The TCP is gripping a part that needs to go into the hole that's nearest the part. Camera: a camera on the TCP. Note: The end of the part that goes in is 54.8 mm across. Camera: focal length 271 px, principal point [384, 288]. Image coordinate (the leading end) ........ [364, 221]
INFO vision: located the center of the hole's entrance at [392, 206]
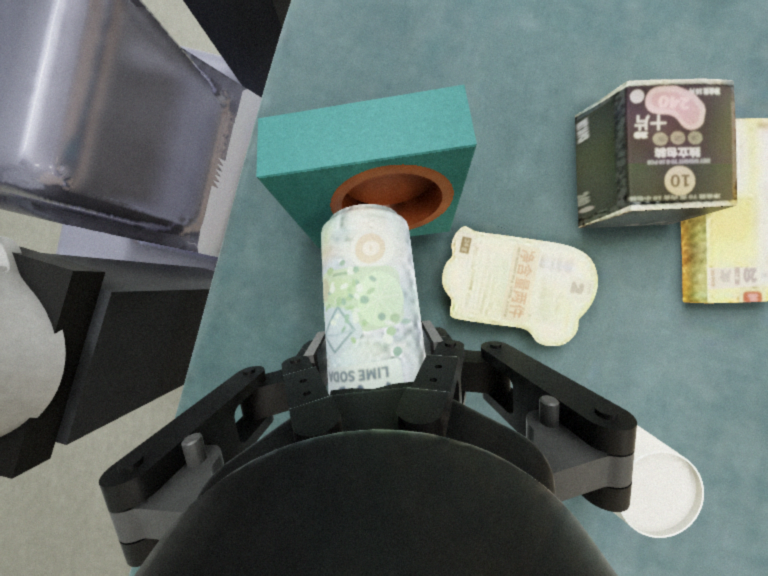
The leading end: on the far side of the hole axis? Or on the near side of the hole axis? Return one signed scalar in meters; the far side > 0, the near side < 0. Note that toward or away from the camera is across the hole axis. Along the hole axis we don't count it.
0.0091

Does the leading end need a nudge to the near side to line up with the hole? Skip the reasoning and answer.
Yes

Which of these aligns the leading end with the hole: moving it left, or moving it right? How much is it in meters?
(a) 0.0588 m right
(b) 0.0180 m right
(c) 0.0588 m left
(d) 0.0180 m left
b

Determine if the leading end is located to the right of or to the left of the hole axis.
Left

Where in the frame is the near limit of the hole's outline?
[392, 173]

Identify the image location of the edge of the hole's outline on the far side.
[391, 229]

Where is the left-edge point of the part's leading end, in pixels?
[329, 225]

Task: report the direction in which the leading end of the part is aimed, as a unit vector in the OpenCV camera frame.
[-0.10, -0.97, 0.24]

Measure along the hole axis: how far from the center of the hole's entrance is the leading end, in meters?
0.0037 m

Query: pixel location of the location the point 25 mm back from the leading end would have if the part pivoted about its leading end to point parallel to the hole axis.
[367, 258]

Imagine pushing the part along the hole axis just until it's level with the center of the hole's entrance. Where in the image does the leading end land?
[363, 216]

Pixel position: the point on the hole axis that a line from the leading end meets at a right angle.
[392, 211]
